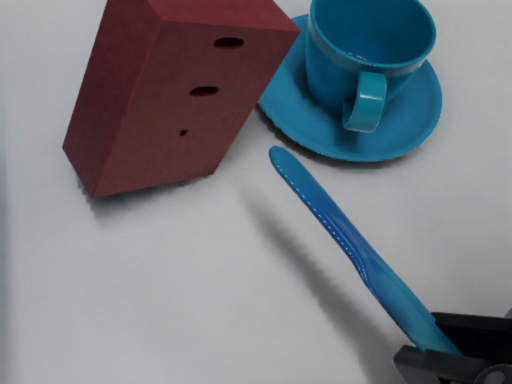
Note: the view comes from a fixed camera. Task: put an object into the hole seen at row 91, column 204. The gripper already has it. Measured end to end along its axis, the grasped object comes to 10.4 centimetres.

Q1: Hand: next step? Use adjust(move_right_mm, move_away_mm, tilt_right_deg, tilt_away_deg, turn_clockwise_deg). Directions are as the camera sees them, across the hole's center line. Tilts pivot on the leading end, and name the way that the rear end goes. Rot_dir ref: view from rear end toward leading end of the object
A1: adjust(-6.6, -6.8, -2, -14, 0)
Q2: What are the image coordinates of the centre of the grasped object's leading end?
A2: (272, 147)
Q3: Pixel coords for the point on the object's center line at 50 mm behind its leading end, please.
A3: (370, 263)
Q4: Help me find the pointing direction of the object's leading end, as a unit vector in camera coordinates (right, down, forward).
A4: [-0.63, -0.76, 0.14]
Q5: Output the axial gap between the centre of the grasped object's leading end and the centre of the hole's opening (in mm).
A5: 29.7 mm
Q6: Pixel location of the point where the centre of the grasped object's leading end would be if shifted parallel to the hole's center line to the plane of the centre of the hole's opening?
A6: (225, 88)
